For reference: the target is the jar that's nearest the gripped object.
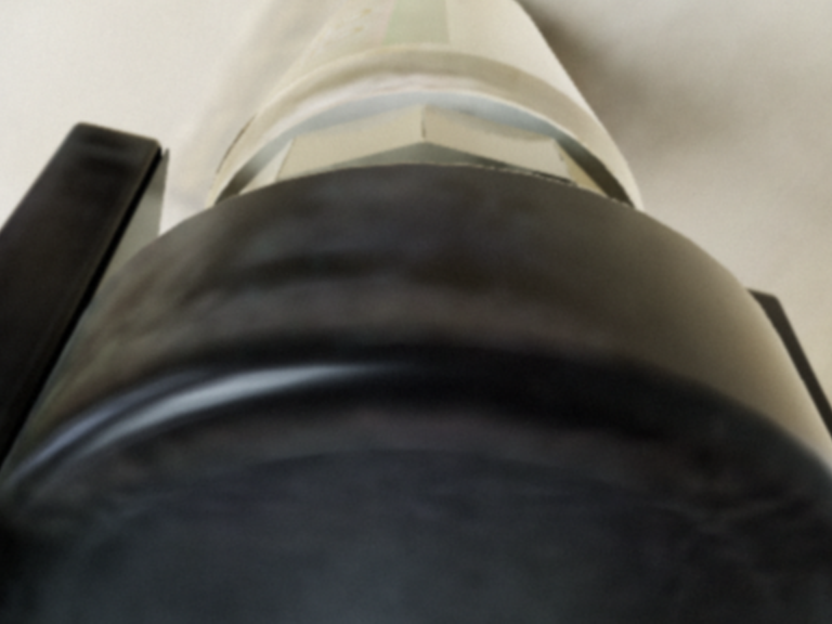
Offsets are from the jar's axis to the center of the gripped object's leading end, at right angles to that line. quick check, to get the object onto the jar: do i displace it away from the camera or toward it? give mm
away from the camera, 2.1 mm

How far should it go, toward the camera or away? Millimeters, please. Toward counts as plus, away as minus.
-2.1 mm

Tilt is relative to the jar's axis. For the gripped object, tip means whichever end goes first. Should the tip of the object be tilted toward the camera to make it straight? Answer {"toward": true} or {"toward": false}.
{"toward": false}

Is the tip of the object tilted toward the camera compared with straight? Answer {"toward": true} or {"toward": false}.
{"toward": true}

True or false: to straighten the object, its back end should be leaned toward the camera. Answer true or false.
true
